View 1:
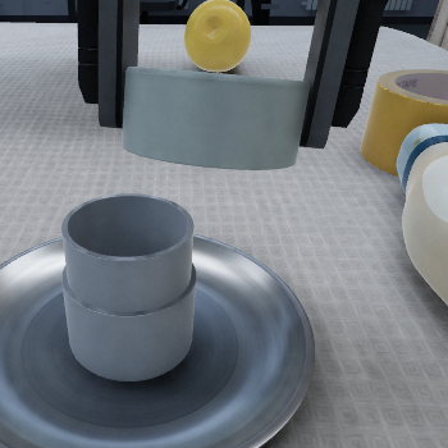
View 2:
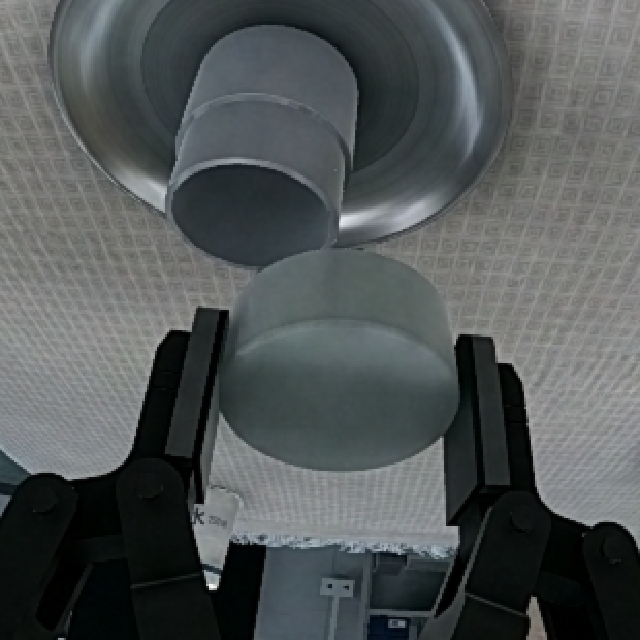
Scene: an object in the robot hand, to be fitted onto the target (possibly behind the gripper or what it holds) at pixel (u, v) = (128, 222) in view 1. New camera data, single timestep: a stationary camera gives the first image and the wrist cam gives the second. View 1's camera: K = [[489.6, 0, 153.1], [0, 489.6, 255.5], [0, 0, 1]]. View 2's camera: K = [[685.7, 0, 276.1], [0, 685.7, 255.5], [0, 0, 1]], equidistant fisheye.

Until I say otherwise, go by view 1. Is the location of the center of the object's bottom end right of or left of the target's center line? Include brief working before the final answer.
Leading end at (207, 152), target at (128, 222)
Gap along the axis ≈ 28.1 mm
Pushed straight on, it lands at (201, 233)
Its miss has a component of 74.1 px right
Scale that way ≈ 2.97 px/mm
Offset = 74.1 / 2.97 = 24.9 mm
=> Right
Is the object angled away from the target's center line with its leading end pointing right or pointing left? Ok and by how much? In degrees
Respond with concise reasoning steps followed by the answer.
Leading end at (207, 152)
20 mm back along its center line: (215, 82)
If it were straight, that would be at (212, 84)
The difference has a component of 4.9 px right
At about 3.57 px/mm, that's 4.9 / 3.57 = 1.4 mm
Its rear end leans asin(1.4 / 20) = 4° that way, so its leading end points left
=> Left, 4°
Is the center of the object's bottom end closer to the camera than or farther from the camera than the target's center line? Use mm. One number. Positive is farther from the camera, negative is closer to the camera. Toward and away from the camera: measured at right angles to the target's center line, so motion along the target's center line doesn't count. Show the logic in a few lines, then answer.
View 1: leading end at (207, 152), target at (128, 222)
View 2: leading end at (340, 333), target at (250, 220)
Let g be the gap along the axis, d the offset away from view 1's camera, and s the offset to the right in view 1
s ≈ 24.9 mm
In view 1 it looks 20.3 mm out along the axis: 0.86 g + 0.5 d - 0.04 s = 20.3
In view 2 it looks 21.5 mm out along the axis: 0.79 g - 0.6 d - 0.16 s = 21.5
Solving: g = 28.0 mm, d = -5.6 mm
=> -5.6
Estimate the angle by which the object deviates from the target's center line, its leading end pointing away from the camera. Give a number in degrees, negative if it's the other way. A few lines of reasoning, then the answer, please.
If it were straight, the object would be seen about 68° from end-on
It's seen about 82° from end-on
Its rear end leans 82 - 68 = 14° farther from the camera, so its leading end points closer to the camera
=> -14
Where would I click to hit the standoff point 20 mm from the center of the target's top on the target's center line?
(126, 168)
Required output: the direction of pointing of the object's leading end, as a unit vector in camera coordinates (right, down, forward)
[-0.08, 0.93, 0.35]
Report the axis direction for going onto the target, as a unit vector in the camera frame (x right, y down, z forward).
[-0.01, 0.83, 0.56]
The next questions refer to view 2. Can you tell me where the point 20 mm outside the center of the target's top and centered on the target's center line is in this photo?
(237, 285)
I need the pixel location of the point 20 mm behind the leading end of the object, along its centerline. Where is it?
(338, 401)
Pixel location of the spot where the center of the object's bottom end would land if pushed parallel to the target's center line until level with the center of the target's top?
(349, 238)
